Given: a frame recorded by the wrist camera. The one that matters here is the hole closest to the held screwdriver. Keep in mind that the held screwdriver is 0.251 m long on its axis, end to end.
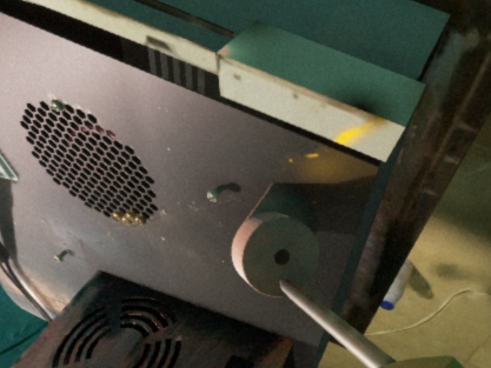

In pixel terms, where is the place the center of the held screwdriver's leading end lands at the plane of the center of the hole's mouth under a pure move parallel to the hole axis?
(279,279)

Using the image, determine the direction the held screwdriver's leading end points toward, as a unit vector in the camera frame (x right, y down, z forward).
[-0.44, -0.05, 0.89]

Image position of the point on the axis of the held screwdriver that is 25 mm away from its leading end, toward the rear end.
(305,301)

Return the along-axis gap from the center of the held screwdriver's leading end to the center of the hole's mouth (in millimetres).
2.0 mm

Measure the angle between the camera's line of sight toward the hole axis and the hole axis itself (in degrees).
21.0°

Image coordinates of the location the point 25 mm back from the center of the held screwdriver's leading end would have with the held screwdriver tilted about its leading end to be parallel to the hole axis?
(305,299)

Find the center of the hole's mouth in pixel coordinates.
(282,257)

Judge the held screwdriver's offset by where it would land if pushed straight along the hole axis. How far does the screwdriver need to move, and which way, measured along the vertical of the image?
8.4 mm toward the top

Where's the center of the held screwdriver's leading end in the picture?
(281,281)

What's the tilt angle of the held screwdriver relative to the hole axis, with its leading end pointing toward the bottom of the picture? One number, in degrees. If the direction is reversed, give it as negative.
-1.2

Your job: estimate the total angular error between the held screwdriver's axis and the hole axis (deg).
1.3°
